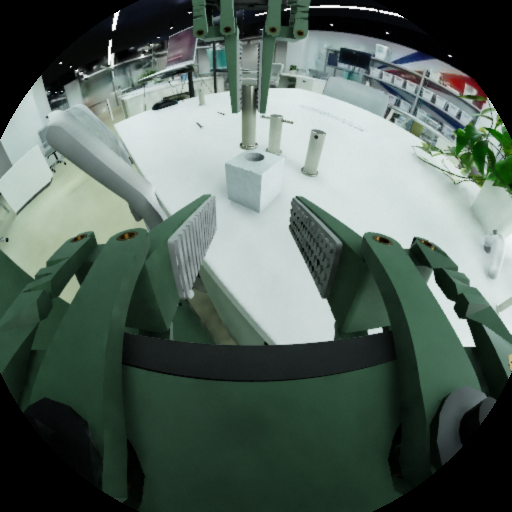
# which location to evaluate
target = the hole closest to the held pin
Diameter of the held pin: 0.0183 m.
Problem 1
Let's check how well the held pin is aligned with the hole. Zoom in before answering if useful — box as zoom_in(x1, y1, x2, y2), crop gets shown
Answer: zoom_in(170, 80, 290, 200)
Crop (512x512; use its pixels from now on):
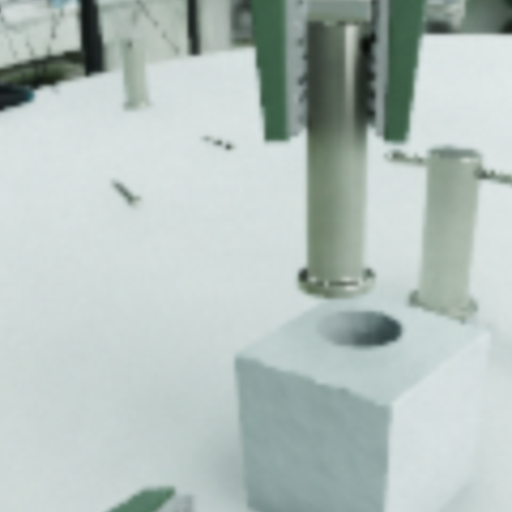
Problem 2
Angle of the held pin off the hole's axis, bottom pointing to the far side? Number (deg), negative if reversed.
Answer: -3
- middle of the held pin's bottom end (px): (335, 286)
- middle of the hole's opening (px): (359, 328)
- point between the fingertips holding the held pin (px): (337, 115)
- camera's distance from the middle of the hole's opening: 21.1 cm
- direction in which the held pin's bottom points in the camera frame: [-0.02, 0.61, 0.80]
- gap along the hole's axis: 12.5 mm
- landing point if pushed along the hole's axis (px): (335, 331)
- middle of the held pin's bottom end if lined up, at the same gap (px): (360, 283)
